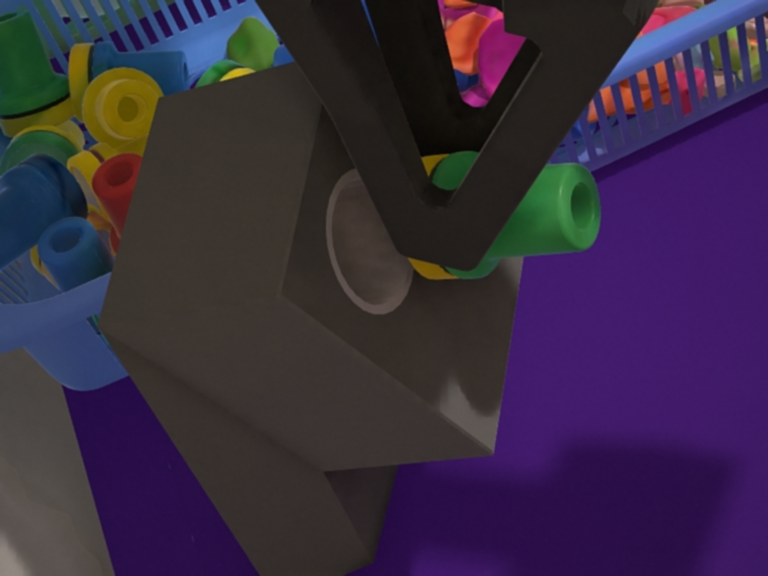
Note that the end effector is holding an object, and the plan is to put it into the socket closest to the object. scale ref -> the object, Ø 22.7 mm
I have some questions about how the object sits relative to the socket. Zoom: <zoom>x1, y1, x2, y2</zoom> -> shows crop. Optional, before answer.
<zoom>210, 60, 630, 480</zoom>
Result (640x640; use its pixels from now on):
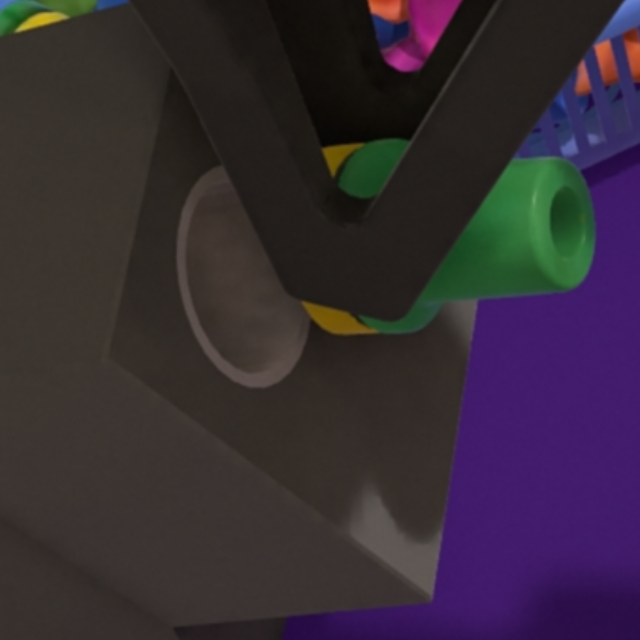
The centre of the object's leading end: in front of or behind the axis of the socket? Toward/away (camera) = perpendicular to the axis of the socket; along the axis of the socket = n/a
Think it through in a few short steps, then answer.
Leading end at (334,240), socket at (246,275)
Gap along the axis ≈ 6.7 mm
Pushed straight in, it lands at (288,249)
Its miss has a component of 46.6 px away from the viewer
Scale that way ≈ 4.78 px/mm
Offset = 46.6 / 4.78 = 9.7 mm
So: behind
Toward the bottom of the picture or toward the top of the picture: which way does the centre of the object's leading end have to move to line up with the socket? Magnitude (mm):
down, 2.1 mm
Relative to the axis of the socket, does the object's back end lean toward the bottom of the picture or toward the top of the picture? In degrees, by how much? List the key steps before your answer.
Leading end at (334,240)
30 mm back along its center line: (557,224)
If it were straight, that would be at (552,199)
The difference has a component of 25.4 px toward the bottom of the picture
At about 8.83 px/mm, that's 25.4 / 8.83 = 2.9 mm
Its back end leans asin(2.9 / 30) = 6° that way, so its leading end points toward the top of the picture
So: down, 6°
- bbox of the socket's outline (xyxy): [185, 178, 303, 373]
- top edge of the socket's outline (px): (227,177)
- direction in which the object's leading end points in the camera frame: [-0.83, 0.04, 0.56]
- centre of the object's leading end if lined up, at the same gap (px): (292,267)
